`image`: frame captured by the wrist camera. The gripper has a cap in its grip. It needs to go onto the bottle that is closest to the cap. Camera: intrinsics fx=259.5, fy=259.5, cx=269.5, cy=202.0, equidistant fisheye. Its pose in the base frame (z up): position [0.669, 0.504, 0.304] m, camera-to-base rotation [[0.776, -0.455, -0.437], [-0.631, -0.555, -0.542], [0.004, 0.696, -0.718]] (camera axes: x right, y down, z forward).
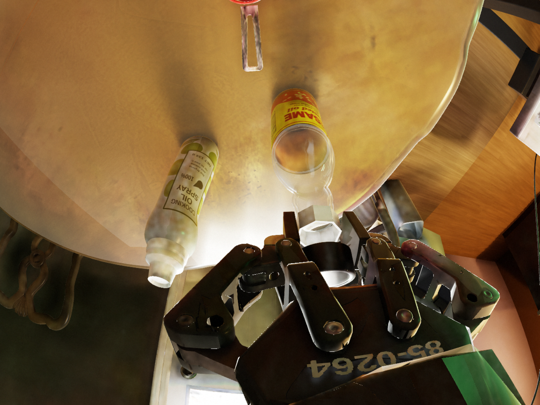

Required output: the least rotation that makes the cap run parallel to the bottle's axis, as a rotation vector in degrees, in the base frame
[-8, 5, 0]
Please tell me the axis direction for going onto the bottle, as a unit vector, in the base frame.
[0.00, 0.00, -1.00]
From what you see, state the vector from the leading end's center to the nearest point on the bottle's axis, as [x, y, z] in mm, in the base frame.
[-1.4, -3.2, 0.0]
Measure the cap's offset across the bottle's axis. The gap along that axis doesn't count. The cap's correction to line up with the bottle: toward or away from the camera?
Away
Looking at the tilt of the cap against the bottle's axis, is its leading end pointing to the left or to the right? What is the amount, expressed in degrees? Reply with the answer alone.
Right, 1°
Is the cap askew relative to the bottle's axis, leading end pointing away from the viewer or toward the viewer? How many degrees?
Toward, 9°
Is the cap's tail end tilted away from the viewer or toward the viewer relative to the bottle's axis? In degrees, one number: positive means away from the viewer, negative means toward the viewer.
9
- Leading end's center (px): (322, 254)
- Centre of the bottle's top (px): (319, 235)
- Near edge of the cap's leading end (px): (319, 241)
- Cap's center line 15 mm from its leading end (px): (325, 278)
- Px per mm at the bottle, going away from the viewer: 0.9
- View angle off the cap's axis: 66°
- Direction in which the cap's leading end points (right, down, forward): [-0.02, -0.80, 0.59]
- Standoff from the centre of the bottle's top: 17.4 mm
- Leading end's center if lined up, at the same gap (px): (322, 257)
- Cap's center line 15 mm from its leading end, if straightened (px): (325, 276)
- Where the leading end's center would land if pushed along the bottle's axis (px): (318, 232)
